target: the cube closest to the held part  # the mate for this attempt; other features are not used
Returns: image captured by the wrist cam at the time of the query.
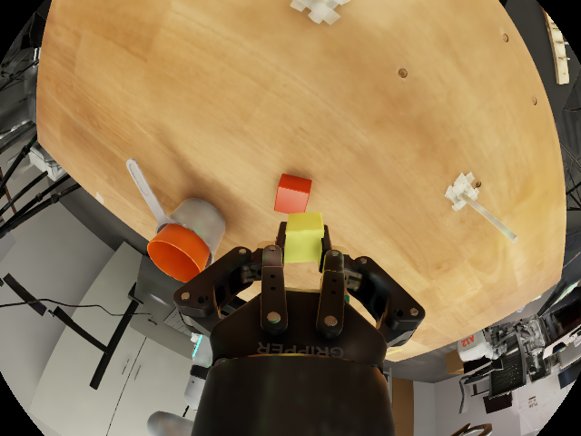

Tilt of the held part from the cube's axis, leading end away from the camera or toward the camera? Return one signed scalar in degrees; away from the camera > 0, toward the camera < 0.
+16
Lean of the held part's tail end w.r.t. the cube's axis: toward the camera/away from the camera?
toward
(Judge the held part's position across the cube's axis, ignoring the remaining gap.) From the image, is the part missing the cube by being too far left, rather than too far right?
No
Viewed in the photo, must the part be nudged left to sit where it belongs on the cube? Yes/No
Yes
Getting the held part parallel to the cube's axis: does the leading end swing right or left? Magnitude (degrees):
3 degrees right
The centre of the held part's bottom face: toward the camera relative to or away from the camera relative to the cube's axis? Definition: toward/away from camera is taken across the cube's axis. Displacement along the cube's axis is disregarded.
toward
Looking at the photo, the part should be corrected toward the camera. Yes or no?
No
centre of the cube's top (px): (290,202)
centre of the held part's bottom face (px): (303,227)
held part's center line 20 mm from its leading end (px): (302,237)
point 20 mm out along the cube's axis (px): (287,214)
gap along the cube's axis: 3.79 cm
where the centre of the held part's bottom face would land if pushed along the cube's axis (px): (307,202)
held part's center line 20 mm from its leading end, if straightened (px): (300,243)
